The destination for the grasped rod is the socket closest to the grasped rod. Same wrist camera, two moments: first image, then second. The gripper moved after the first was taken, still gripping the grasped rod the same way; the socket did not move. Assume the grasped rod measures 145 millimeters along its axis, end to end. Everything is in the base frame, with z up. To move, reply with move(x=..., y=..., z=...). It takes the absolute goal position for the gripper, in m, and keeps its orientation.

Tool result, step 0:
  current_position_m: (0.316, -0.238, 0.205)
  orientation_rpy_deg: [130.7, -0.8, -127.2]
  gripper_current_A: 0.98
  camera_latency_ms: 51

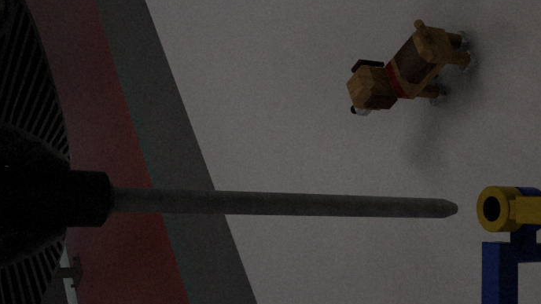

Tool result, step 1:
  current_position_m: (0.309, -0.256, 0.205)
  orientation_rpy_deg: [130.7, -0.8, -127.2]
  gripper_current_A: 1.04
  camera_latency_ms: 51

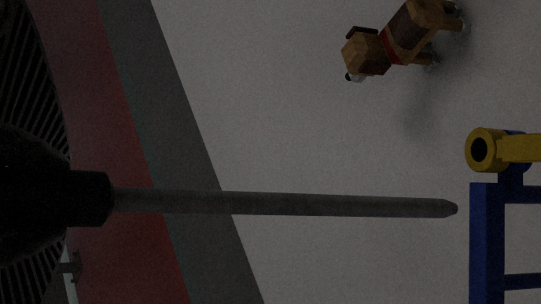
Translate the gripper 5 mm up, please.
move(x=0.309, y=-0.256, z=0.210)
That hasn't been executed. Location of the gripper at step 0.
(0.316, -0.238, 0.205)
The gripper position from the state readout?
(0.309, -0.256, 0.205)
